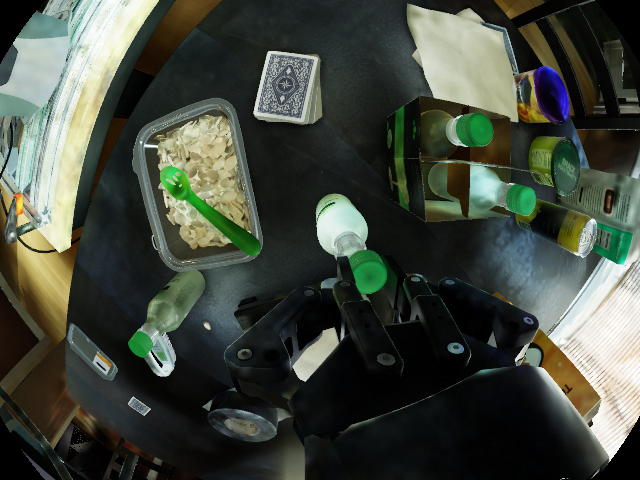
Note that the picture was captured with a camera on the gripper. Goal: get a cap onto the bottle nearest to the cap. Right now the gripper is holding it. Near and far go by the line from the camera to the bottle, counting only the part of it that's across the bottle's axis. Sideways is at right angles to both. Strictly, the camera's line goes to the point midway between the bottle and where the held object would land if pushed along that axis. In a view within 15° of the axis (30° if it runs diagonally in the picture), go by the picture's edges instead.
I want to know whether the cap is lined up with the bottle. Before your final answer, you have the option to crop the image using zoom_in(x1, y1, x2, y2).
zoom_in(320, 220, 420, 320)
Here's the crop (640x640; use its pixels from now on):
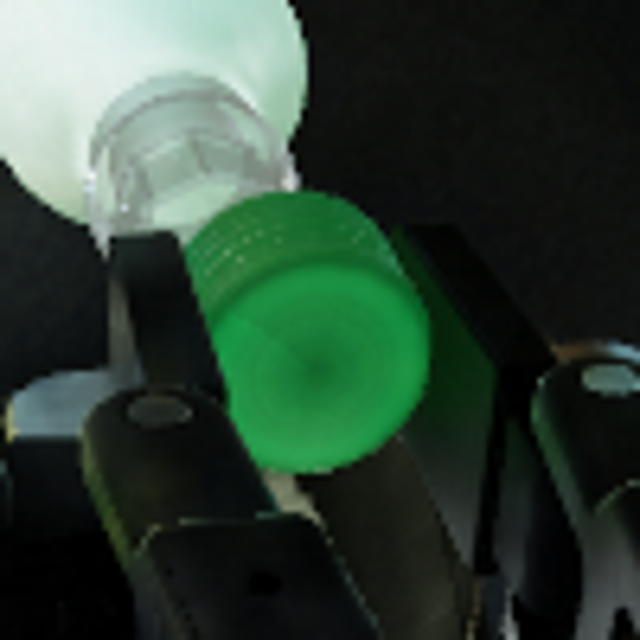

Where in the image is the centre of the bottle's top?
(215, 256)

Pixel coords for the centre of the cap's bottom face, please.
(279, 292)

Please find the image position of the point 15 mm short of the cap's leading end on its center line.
(308, 357)

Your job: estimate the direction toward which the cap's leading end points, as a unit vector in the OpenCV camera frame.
[-0.04, -0.33, 0.94]

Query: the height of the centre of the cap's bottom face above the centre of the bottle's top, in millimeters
4.1 mm

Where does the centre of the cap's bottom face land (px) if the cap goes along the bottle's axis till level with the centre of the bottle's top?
(272, 277)

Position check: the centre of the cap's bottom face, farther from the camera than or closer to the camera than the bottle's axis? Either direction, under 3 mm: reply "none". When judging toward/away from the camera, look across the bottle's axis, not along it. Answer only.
Farther

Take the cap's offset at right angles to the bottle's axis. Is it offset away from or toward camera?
Away

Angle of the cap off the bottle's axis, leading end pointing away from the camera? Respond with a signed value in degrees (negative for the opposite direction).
-1

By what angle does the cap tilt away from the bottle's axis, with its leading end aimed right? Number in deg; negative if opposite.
0
